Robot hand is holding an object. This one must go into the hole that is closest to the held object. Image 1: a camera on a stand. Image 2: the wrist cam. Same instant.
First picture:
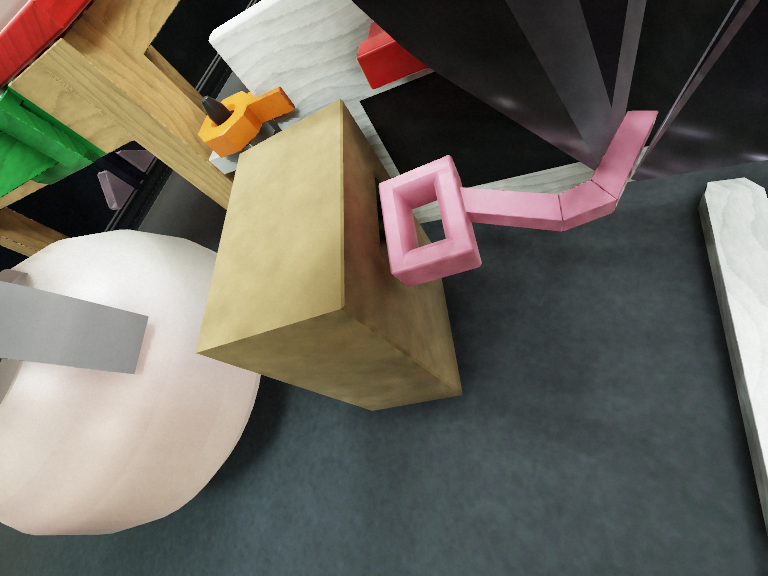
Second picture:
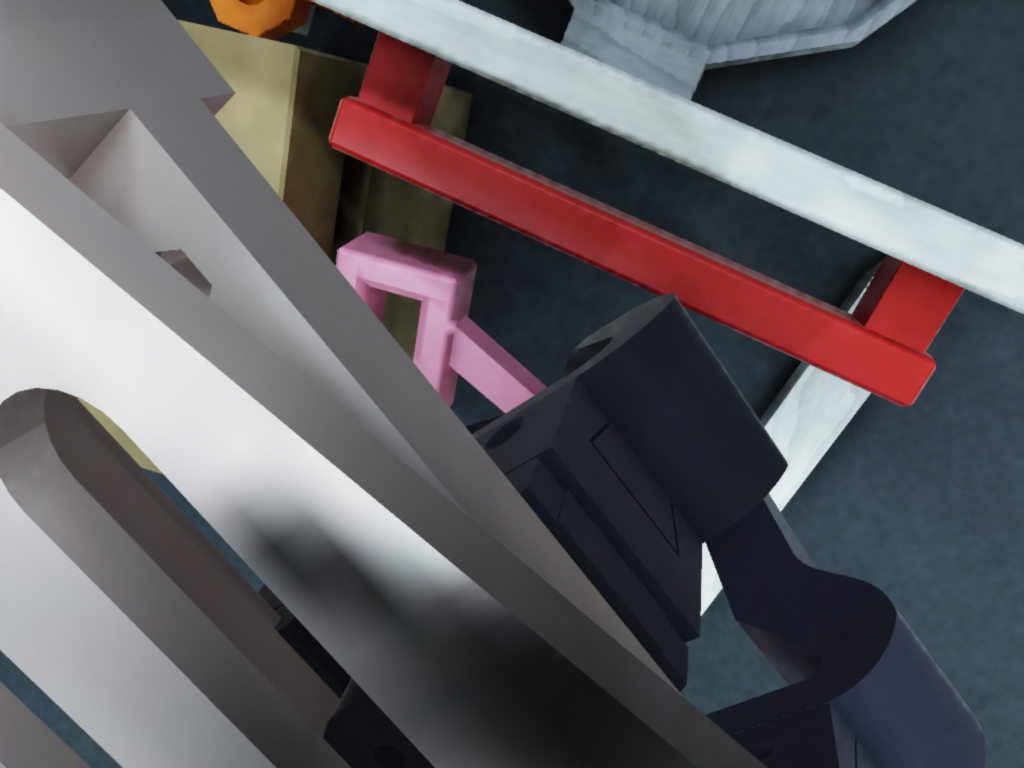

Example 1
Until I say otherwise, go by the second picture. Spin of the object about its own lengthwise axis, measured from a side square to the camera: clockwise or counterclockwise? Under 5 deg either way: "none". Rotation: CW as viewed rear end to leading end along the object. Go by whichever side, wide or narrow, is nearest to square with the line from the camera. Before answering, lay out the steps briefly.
Across its leading end, its midline runs from (336, 385) to (350, 236)
Square to the camera, that would run from (320, 393) to (365, 235)
So it's rolled about 26° counterclockwise
=> counterclockwise
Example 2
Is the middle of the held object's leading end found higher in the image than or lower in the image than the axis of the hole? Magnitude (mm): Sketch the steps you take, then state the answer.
Leading end at (343, 314), hole at (348, 232)
Gap along the axis ≈ 4.4 mm
Pushed straight in, it lands at (321, 309)
Its miss has a component of 80.5 px down in the image
Scale that way ≈ 5.41 px/mm
Offset = 80.5 / 5.41 = 14.9 mm
=> lower, 14.9 mm
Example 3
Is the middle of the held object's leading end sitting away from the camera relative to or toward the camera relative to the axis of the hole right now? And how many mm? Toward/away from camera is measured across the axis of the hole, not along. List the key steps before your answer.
The second picture: leading end at (343, 314), hole at (348, 232)
The first picture: leading end at (391, 235), hole at (386, 220)
Let g be the gap along the axis, d the offset away from the second picture's camera, and s the offset downward in the second picture
s ≈ 14.9 mm
In the second picture it looks 2.2 mm out along the axis: 0.92 g + 0.38 d - 0.02 s = 2.2
In the first picture it looks 4.5 mm across the axis (down is positive): 0.85 d + 0.53 s = 4.5
Solving: g = 4.4 mm, d = -4.0 mm
=> toward, 4.0 mm
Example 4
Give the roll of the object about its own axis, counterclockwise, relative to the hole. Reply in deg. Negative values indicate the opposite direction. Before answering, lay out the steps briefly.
Across its leading end, its midline runs from (336, 385) to (350, 236)
Matched to the hole, that would run from (330, 390) to (356, 234)
So it's rolled about 9° counterclockwise
=> +9
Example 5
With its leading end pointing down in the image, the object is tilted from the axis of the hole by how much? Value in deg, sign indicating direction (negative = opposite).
-1
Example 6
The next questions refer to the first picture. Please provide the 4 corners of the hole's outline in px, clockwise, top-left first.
(374, 174), (391, 199), (398, 268), (380, 247)
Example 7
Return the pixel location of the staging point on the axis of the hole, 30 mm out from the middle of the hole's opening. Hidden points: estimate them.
(475, 185)
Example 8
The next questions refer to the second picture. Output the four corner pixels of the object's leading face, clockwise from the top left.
(335, 245), (364, 228), (349, 373), (321, 399)
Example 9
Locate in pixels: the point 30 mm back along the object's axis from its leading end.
(498, 359)
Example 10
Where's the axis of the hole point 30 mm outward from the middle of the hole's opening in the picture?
(500, 271)
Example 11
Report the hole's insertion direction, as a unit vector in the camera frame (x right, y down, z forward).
[-0.95, -0.26, 0.16]
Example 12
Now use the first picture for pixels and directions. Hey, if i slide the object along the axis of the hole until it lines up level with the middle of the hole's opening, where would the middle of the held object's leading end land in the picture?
(378, 240)
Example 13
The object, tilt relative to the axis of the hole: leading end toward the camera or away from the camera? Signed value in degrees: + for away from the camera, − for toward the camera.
0
